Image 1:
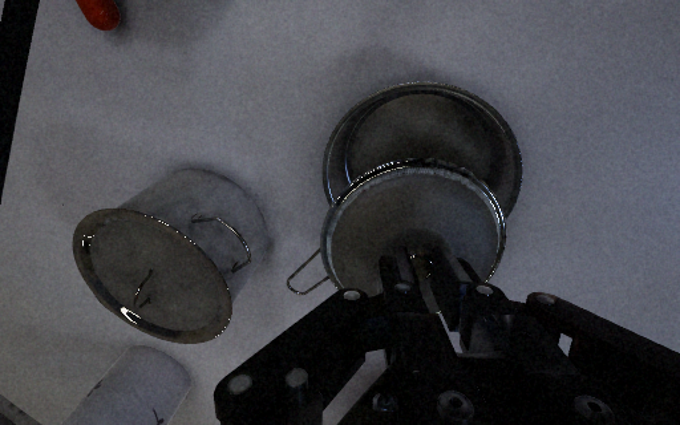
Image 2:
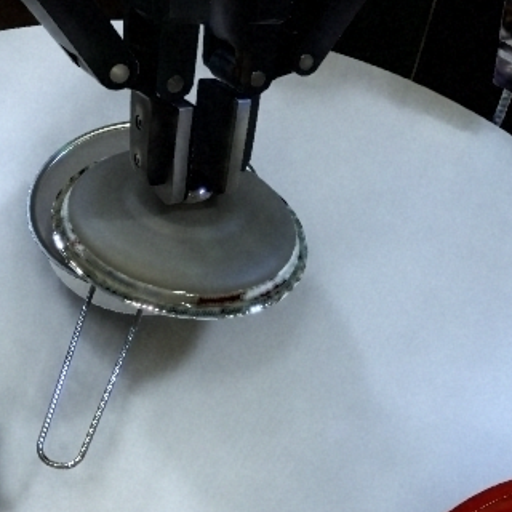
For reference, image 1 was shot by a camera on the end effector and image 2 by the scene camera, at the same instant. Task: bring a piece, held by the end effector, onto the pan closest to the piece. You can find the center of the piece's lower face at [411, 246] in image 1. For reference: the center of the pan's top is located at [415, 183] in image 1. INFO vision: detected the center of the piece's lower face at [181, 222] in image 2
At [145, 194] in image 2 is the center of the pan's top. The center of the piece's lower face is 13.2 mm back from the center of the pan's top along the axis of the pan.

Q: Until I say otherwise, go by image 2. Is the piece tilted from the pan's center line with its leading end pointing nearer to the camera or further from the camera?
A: Nearer

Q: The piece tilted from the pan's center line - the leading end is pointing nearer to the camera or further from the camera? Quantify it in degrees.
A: Nearer, 10°

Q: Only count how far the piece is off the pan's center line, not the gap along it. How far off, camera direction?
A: 26.5 mm too close to the camera.

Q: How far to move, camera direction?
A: 26.5 mm away from the camera.

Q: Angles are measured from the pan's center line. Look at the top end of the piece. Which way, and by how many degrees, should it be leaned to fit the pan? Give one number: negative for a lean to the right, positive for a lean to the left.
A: +8°

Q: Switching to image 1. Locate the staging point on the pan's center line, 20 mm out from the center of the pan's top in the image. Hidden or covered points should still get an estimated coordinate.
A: [413, 202]

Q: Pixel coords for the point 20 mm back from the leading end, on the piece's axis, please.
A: [418, 268]

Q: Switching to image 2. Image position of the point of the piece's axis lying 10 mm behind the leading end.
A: [185, 201]

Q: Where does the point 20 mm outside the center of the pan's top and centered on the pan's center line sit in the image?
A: [142, 160]

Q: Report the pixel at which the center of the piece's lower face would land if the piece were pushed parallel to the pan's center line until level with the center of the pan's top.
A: [181, 244]

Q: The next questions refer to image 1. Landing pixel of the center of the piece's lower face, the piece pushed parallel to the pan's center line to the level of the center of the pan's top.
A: [412, 232]

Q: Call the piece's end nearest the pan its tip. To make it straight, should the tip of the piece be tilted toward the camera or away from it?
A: The tip should be tilted 5° toward the camera.

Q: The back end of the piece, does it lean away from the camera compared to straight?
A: No

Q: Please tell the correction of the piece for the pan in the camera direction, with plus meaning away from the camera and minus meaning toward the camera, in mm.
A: -30.0 mm

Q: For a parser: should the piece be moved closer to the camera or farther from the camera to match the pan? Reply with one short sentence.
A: It should be moved closer to the camera.
